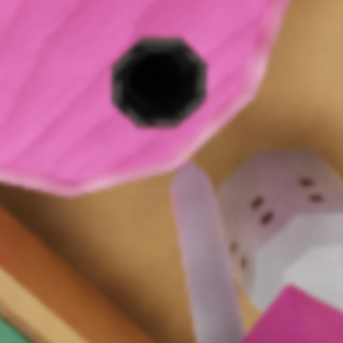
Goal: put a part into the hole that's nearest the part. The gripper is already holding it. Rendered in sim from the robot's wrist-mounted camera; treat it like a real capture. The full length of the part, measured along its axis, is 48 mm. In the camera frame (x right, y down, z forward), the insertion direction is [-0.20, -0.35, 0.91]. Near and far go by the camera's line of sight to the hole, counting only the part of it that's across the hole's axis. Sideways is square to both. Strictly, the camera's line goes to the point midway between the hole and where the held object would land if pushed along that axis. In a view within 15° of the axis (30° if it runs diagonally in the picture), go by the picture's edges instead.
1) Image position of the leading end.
(187, 168)

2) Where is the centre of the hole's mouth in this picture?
(159, 83)

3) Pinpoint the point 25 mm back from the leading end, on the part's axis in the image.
(215, 309)

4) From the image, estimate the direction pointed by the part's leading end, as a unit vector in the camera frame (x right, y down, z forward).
[-0.11, -0.44, 0.89]

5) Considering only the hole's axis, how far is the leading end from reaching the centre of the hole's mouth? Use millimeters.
6 mm

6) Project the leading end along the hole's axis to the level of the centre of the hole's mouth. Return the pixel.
(176, 145)

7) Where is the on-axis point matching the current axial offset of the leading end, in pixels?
(170, 103)

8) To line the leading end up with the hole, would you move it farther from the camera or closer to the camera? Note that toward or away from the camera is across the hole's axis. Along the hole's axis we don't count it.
Closer

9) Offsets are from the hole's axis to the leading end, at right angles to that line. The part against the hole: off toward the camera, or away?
away

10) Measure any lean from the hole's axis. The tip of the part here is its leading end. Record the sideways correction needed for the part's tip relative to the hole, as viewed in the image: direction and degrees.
Left, 7°

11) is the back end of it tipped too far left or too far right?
left

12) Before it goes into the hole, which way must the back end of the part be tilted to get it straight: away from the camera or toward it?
The back end must be tilted 3° toward the camera.

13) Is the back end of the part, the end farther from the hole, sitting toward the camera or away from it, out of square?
Away from it

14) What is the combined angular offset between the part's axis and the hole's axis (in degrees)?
7 degrees
